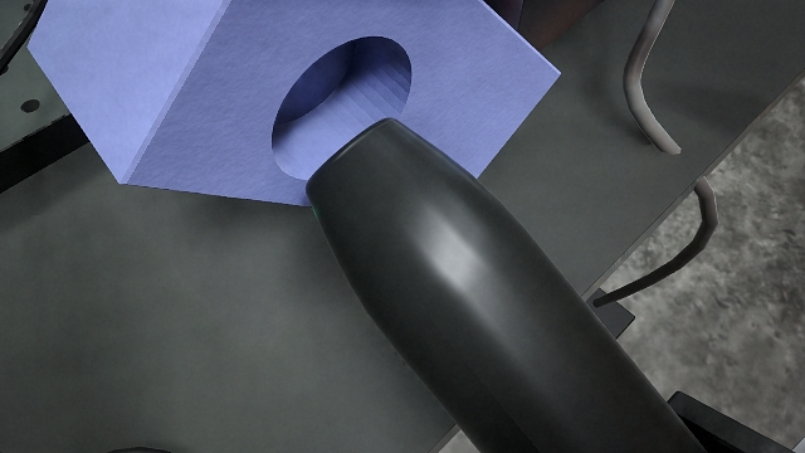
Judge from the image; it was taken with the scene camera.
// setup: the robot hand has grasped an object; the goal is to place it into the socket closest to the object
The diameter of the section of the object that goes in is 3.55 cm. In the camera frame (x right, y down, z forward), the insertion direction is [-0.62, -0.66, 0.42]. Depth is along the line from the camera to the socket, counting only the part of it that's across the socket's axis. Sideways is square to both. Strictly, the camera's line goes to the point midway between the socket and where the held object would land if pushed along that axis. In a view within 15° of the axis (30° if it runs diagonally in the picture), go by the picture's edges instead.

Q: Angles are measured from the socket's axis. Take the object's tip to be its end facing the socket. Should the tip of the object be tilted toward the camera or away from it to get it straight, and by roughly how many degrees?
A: Away from the camera, 27°
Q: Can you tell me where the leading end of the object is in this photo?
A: x=346, y=150
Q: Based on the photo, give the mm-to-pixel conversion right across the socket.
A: 4.5
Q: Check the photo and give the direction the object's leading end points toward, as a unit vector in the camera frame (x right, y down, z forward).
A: [-0.63, -0.77, -0.05]
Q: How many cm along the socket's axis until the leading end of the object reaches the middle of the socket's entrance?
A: 0.8 cm
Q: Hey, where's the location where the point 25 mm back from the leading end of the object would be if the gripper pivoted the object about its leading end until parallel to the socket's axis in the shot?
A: x=419, y=226
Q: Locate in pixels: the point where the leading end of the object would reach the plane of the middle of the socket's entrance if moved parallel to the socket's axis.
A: x=325, y=129
